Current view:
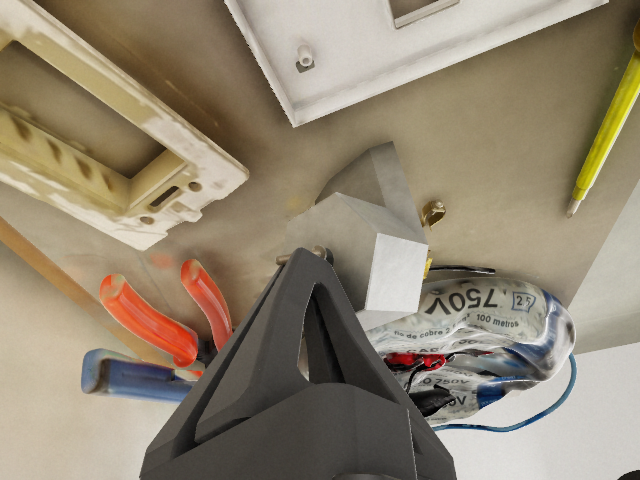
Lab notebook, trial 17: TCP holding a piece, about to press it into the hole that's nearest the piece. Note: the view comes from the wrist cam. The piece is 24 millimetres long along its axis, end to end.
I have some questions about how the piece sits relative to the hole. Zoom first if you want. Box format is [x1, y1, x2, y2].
[260, 200, 370, 310]
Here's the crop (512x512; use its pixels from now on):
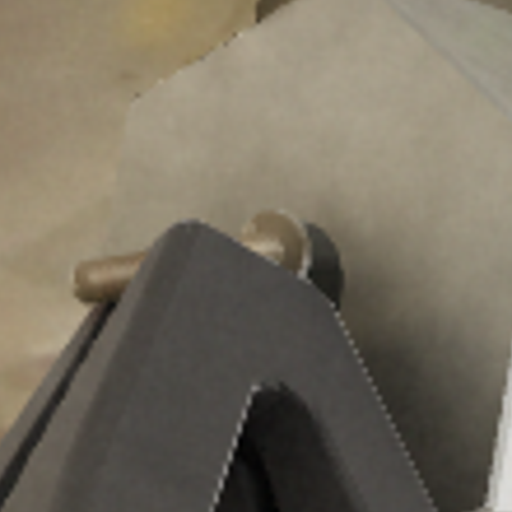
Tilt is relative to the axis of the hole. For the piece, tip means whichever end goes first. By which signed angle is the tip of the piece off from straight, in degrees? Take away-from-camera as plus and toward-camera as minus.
+6.3°
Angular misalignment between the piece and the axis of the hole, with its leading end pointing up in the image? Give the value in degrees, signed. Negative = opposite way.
+11.8
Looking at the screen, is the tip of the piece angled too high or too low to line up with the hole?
Too high
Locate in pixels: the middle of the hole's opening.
[292, 286]
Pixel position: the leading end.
[285, 248]
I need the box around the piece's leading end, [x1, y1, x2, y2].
[253, 209, 317, 287]
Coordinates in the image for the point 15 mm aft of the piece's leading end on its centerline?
[162, 269]
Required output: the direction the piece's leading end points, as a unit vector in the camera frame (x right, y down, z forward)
[0.60, -0.08, 0.79]
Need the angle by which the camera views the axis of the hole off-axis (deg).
42.1
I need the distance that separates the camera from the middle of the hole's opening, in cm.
17.8 cm
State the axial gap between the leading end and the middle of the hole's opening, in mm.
1
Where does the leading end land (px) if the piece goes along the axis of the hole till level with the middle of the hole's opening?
[296, 250]
